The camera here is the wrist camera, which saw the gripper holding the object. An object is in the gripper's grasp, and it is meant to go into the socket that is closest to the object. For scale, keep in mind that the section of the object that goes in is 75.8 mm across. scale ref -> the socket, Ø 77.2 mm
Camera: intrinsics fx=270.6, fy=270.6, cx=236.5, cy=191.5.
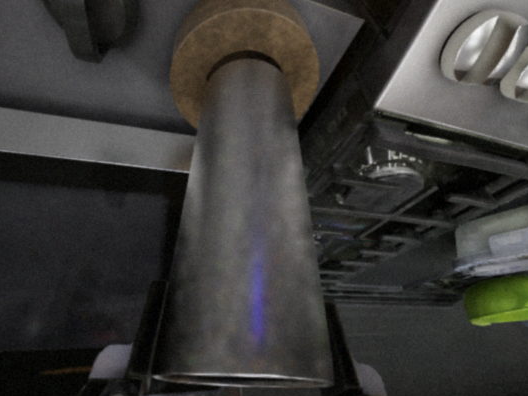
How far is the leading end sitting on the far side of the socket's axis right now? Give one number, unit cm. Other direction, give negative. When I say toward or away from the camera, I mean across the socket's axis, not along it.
-1.02
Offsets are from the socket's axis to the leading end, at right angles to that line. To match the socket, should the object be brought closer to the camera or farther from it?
Farther
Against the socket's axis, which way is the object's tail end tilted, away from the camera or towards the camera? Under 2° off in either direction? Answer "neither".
towards
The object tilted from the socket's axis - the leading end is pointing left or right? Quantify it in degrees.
right, 4.9°
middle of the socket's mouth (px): [245, 90]
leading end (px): [247, 101]
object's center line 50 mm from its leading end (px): [246, 140]
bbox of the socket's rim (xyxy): [204, 50, 285, 121]
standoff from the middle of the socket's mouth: 2.99 cm
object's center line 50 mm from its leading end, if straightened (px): [252, 143]
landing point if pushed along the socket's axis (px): [244, 80]
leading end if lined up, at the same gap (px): [247, 111]
